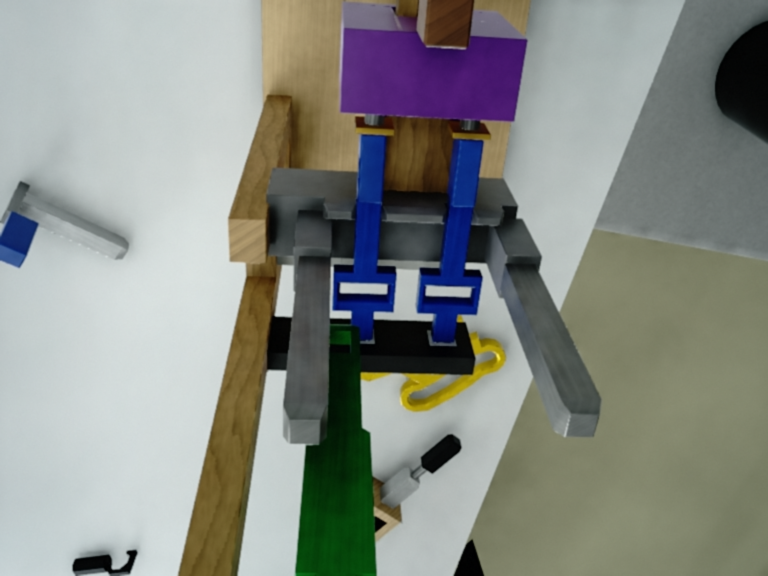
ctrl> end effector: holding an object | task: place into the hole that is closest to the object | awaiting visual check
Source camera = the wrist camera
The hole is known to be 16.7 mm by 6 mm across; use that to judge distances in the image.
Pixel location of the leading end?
(340, 326)
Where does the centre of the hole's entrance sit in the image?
(364, 292)
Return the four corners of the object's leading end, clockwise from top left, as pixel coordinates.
(324, 322), (356, 322), (356, 331), (324, 330)
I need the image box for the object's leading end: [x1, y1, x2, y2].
[324, 322, 356, 331]
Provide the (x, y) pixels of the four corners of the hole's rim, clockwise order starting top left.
(339, 283), (390, 284), (388, 302), (338, 300)
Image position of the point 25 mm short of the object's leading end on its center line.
(339, 368)
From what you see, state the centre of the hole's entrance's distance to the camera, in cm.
25.3 cm
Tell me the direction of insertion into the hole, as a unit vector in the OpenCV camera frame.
[-0.05, -0.50, 0.86]
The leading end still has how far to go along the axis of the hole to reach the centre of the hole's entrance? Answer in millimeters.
22.5 mm
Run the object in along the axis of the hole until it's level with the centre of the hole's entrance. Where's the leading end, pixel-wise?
(340, 291)
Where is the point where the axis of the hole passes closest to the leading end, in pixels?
(366, 328)
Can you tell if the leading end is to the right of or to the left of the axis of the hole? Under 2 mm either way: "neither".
left
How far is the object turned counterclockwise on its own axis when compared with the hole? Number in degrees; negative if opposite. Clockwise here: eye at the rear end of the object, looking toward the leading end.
0
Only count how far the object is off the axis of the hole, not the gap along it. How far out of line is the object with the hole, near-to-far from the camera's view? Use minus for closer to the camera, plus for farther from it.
-1.0 mm
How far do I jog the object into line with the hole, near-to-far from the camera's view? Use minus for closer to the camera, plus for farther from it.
+1.0 mm
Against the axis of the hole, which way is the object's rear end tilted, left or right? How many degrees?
0 degrees
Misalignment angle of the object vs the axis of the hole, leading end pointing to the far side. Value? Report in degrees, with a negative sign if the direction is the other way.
4
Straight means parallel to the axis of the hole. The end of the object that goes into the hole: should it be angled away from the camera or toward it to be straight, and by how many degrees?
Toward the camera, 4°
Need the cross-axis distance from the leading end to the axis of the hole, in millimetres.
8.3
